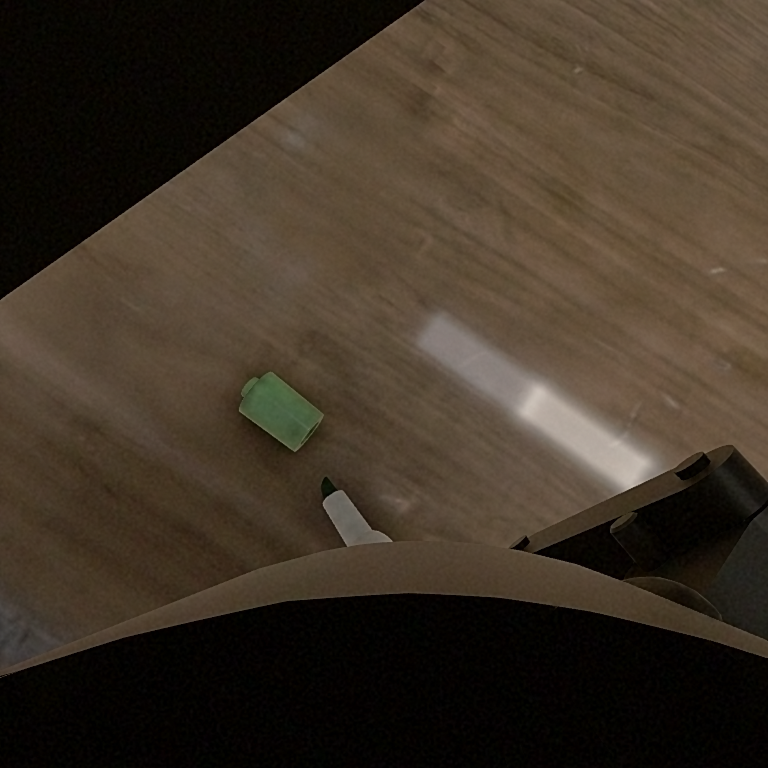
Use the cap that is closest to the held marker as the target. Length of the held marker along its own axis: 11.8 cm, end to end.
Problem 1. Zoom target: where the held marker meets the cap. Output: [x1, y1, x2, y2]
[220, 380, 440, 600]
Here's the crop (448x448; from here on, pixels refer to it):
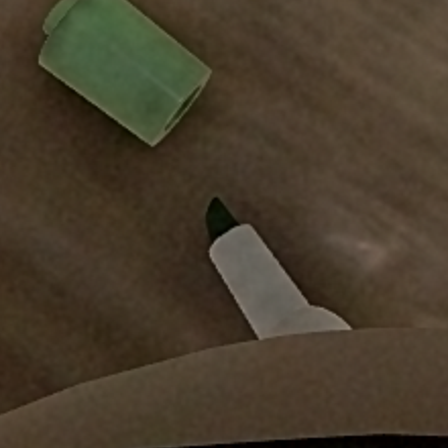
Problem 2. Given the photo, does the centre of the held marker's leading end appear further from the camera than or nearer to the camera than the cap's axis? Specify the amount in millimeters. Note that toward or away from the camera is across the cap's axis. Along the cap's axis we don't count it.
Hard to tell from this view: somewhere between 9.0 mm nearer and 6.0 mm further. A closer look or another angle would help.
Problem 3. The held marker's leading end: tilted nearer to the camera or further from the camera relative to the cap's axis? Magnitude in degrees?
further, 17°
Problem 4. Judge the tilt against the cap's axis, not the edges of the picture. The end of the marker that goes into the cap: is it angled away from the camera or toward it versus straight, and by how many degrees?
Away from the camera, 17°
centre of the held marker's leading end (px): (210, 201)
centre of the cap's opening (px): (182, 108)
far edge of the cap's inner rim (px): (184, 110)
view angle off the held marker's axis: 72°
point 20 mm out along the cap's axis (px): (278, 182)
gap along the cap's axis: 13.0 mm
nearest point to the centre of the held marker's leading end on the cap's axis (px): (245, 156)
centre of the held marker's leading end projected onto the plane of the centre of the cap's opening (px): (147, 152)
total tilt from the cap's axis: 24°
